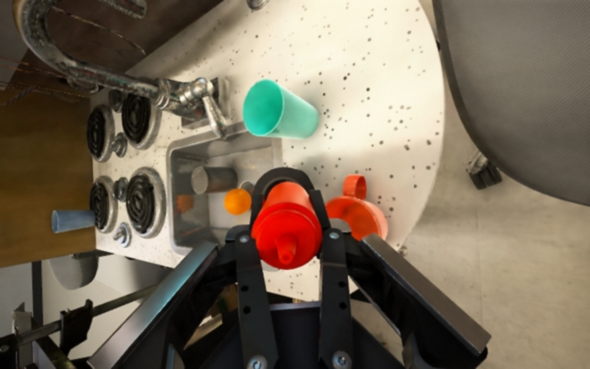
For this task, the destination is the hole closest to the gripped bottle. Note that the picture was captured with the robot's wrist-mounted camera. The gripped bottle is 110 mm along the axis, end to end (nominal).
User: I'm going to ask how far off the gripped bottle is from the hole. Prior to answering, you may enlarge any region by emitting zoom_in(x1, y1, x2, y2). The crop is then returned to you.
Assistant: zoom_in(230, 170, 350, 290)
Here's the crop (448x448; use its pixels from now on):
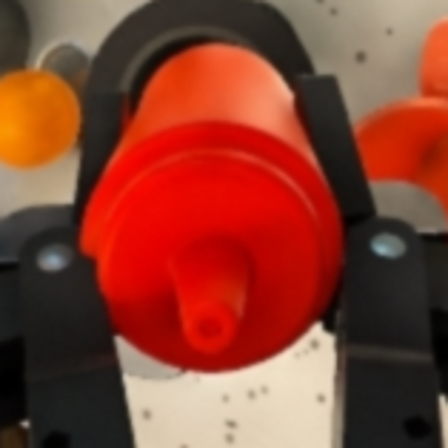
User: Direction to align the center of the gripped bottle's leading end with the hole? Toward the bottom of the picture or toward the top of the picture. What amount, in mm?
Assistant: 0.5 mm up
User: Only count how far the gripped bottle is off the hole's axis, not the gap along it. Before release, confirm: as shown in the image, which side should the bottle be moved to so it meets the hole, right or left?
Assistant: Left
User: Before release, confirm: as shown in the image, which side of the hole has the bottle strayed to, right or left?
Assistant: Right
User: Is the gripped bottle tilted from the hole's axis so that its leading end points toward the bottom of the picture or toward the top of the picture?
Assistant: Up
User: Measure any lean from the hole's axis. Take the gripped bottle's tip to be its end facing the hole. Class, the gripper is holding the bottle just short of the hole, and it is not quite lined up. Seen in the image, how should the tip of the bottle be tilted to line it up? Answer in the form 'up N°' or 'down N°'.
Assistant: down 7°
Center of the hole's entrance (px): (202, 110)
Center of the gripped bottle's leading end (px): (217, 119)
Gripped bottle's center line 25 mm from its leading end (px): (225, 147)
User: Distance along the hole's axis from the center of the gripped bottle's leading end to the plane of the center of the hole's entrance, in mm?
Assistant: Can't tell exactly when looking along the axis: about 9 to 33 mm. A look from the side would settle it.
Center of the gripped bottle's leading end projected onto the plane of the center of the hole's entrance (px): (213, 112)
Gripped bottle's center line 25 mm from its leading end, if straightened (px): (224, 131)
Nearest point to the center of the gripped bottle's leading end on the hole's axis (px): (206, 116)
